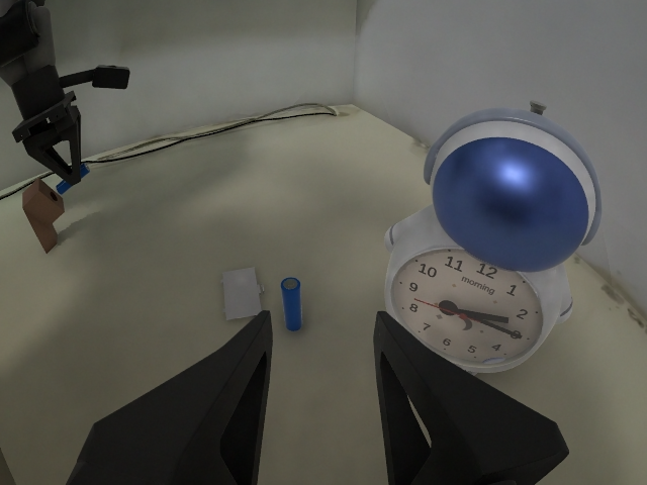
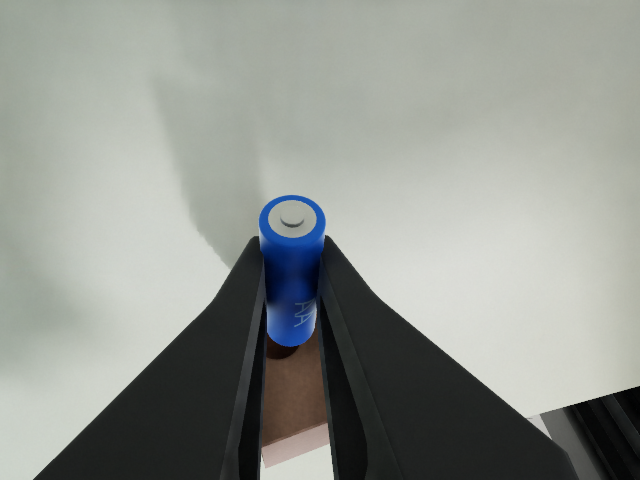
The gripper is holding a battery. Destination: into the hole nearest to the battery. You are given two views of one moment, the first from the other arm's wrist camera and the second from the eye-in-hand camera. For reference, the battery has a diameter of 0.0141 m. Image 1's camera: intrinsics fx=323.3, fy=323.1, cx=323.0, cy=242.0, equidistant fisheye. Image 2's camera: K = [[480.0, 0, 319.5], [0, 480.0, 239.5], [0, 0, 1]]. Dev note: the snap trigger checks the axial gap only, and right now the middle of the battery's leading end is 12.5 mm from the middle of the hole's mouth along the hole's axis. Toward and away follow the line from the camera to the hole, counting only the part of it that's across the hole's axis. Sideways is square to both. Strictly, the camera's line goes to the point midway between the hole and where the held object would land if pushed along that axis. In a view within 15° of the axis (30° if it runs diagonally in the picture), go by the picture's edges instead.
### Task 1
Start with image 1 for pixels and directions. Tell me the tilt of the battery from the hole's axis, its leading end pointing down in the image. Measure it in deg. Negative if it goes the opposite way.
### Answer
-2
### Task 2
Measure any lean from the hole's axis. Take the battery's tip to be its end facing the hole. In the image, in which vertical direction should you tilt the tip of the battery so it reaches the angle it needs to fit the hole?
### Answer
Down
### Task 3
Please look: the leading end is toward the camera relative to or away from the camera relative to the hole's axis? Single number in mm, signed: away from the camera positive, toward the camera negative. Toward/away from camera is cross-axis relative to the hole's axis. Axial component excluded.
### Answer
-4.3
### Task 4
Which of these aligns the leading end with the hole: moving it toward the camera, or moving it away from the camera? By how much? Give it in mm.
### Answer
away, 4.3 mm
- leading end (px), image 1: [58, 190]
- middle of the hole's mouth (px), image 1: [53, 196]
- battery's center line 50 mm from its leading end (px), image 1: [87, 166]
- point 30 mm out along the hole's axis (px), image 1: [69, 181]
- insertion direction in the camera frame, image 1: [-0.79, 0.58, -0.19]
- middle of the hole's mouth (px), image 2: [277, 336]
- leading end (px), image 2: [290, 325]
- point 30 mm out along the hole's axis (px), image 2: [275, 290]
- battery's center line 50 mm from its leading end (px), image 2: [292, 215]
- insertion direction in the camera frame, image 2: [-0.06, 0.57, 0.82]
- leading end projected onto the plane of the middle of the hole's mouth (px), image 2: [290, 342]
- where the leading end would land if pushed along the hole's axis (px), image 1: [52, 196]
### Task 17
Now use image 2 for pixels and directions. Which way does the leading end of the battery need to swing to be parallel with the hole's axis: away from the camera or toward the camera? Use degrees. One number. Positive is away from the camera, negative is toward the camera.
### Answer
2
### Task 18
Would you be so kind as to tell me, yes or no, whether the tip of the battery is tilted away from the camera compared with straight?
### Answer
No
